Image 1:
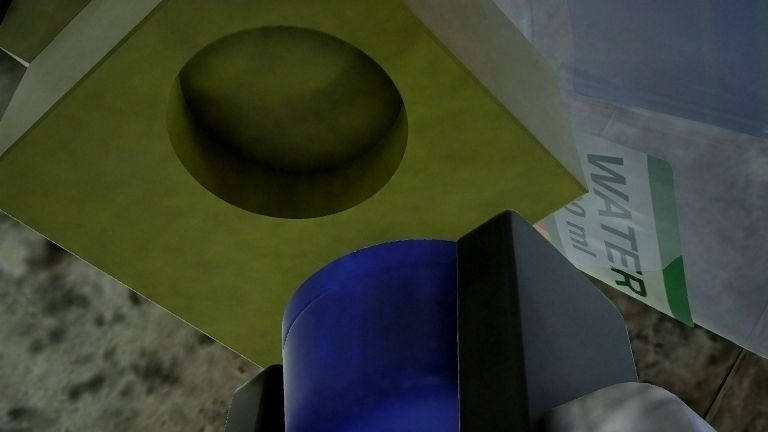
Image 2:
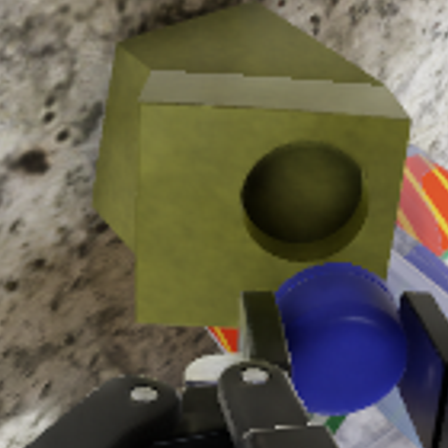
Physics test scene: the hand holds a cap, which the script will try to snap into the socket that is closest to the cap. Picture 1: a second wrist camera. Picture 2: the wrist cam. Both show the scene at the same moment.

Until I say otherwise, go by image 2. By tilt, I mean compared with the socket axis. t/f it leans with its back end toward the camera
false
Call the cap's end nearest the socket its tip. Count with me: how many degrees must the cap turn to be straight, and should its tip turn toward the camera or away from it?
5 degrees, away from the camera.
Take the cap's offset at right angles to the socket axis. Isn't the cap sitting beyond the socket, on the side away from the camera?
Yes
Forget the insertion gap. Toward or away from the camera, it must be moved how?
Toward the camera
